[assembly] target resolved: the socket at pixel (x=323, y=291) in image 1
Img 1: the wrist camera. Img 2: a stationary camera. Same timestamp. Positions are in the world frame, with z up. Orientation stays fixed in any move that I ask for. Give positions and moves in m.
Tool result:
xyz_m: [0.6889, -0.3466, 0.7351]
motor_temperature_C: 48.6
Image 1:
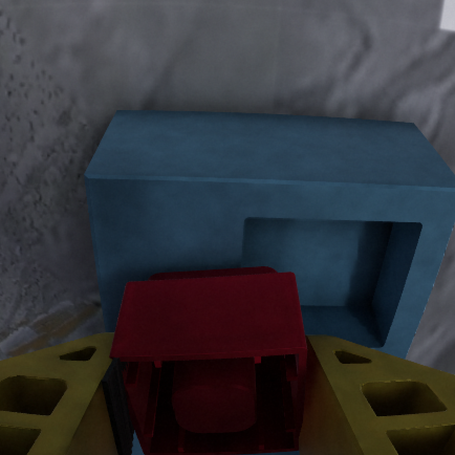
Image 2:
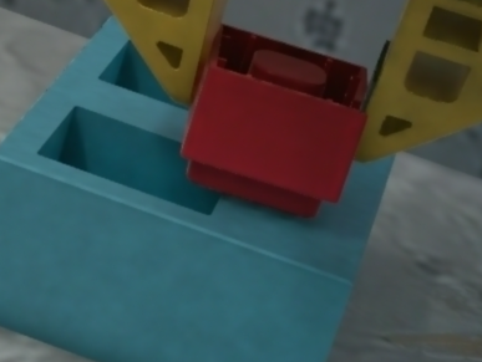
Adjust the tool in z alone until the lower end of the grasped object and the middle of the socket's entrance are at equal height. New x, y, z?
[0.6889, -0.3466, 0.7336]
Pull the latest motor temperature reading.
48.6 C
